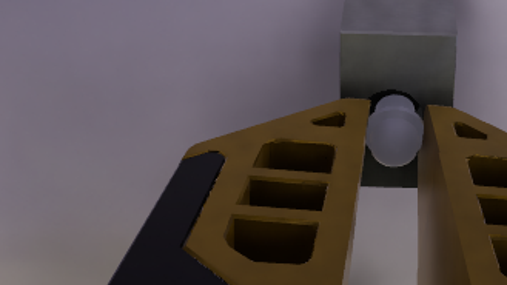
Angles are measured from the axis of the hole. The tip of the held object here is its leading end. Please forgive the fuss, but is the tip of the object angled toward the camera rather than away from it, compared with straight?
Yes

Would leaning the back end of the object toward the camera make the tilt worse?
No

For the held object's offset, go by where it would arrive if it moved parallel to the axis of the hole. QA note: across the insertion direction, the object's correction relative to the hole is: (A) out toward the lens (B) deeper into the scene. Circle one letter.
B

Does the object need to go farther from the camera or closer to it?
Farther from the camera, by 2 mm.

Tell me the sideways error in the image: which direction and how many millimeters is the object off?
Right, 1 mm
